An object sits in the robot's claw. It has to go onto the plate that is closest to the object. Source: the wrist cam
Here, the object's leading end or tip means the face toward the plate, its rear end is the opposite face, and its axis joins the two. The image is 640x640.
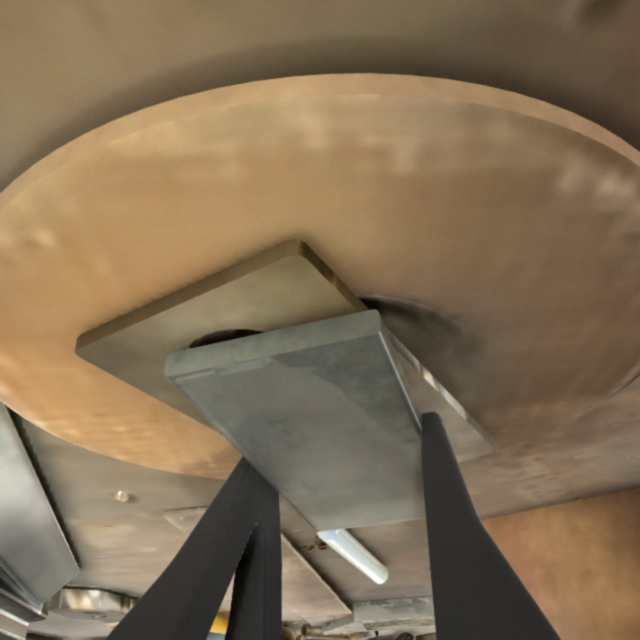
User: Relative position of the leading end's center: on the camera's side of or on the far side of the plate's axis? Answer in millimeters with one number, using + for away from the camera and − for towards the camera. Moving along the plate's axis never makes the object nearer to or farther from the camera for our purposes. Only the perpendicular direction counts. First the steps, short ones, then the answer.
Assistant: Leading end at (338, 437), plate at (327, 418)
Gap along the axis ≈ 5.9 mm
Pushed straight on, it lands at (336, 412)
Its miss has a component of 6.1 px towards the camera
Scale that way ≈ 1.8 px/mm
Offset = 6.1 / 1.8 = 3.4 mm
Answer: -3.4
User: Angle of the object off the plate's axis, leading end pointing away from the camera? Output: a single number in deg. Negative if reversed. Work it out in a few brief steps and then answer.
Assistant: If it were straight, the object would be seen about 69° from end-on
It's seen about 63° from end-on
Its rear end leans 69 - 63 = 6° towards the camera, so its leading end points away from the camera
Answer: 6
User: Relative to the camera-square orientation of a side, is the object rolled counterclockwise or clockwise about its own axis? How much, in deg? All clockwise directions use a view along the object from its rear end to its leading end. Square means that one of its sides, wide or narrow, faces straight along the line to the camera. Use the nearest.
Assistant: counterclockwise, 16°
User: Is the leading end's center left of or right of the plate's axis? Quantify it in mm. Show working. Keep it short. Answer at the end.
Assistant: Leading end at (338, 437), plate at (327, 418)
Gap along the axis ≈ 5.9 mm
Pushed straight on, it lands at (336, 412)
Its miss has a component of 9.8 px right
Scale that way ≈ 4.5 px/mm
Offset = 9.8 / 4.5 = 2.2 mm
Answer: right, 2.2 mm
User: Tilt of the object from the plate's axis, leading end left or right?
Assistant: right
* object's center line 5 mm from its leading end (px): (339, 459)
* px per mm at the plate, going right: 4.5
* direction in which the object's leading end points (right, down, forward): [-0.01, -0.79, 0.62]
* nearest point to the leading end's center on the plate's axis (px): (328, 443)
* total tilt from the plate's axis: 7°
